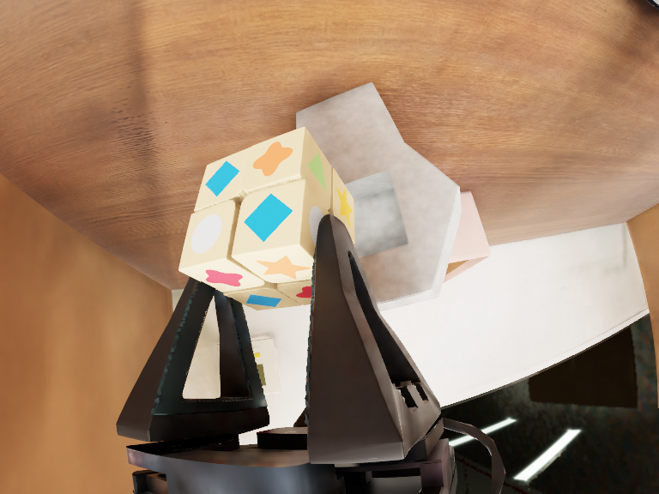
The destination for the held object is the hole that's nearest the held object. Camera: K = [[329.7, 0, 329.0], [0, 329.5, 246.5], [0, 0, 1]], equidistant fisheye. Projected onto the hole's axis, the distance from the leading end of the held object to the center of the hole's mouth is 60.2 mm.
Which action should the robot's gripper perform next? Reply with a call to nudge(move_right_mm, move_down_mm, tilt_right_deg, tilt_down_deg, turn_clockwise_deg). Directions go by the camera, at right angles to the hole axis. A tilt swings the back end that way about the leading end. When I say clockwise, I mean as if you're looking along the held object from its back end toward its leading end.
nudge(8.0, -36.7, 1, 13, -5)
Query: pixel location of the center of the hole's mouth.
(360, 216)
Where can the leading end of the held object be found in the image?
(305, 254)
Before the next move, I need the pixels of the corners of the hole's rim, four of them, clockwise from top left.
(317, 193), (388, 169), (408, 244), (330, 265)
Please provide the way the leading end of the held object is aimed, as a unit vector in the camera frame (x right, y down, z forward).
[0.41, 0.43, 0.81]
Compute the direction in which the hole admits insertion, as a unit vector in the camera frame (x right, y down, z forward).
[0.39, 0.22, 0.89]
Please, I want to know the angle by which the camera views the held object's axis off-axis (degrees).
38
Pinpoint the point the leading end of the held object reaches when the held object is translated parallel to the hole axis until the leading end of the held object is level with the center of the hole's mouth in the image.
(349, 274)
